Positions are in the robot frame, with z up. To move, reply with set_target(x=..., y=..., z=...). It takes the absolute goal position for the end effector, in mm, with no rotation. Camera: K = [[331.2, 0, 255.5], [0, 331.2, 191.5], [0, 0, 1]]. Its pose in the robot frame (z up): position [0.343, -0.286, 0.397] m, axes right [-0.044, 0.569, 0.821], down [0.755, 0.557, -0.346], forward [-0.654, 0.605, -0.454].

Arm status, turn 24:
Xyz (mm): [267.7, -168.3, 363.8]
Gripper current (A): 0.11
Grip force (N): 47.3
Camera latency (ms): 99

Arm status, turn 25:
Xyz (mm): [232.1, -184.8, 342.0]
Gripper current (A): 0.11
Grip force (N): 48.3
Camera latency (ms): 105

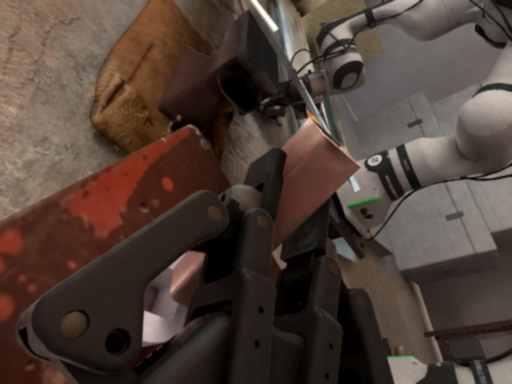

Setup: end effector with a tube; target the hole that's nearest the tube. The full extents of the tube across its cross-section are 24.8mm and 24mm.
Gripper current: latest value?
0.11 A
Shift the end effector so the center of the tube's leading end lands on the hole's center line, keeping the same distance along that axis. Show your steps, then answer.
Now at [232.1, -184.8, 342.0]
Move by [2.1, -12.7, -4.0]
x: 232.1 + 2.1 = 234.2
y: -184.8 - 12.7 = -197.5
z: 342.0 - 4.0 = 338.0
=> set_target(x=234.2, y=-197.5, z=338.0)
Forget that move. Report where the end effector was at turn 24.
[267.7, -168.3, 363.8]
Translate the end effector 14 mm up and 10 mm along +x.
set_target(x=242.1, y=-184.8, z=356.0)
